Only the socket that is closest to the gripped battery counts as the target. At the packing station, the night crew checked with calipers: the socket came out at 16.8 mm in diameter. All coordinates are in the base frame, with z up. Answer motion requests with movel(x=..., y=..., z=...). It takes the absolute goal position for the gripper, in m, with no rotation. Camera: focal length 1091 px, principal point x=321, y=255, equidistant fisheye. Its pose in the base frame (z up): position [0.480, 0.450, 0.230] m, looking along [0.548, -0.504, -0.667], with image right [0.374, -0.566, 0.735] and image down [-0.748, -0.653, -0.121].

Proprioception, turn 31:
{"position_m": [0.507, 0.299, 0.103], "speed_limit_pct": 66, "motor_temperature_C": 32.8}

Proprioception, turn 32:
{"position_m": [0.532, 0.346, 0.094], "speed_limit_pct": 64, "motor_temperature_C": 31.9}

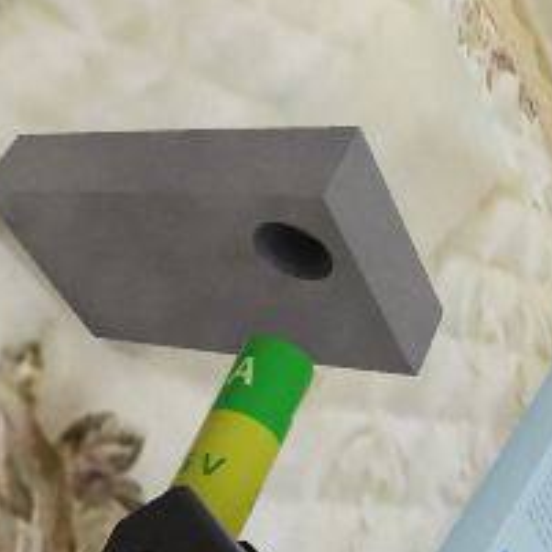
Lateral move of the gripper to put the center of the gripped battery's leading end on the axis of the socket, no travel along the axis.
movel(x=0.532, y=0.350, z=0.088)
